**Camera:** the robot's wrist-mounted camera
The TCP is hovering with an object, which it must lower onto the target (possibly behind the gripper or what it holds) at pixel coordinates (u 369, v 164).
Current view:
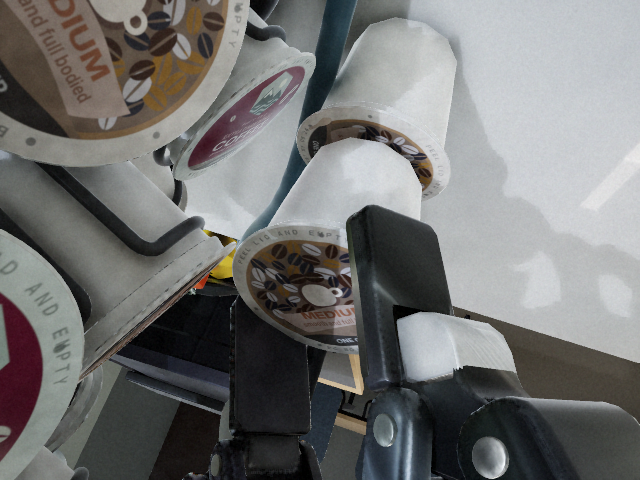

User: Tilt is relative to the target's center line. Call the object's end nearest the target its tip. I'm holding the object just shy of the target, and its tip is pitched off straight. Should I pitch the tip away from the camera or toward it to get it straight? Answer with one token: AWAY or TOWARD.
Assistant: TOWARD
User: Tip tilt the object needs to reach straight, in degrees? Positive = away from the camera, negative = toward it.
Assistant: -19°
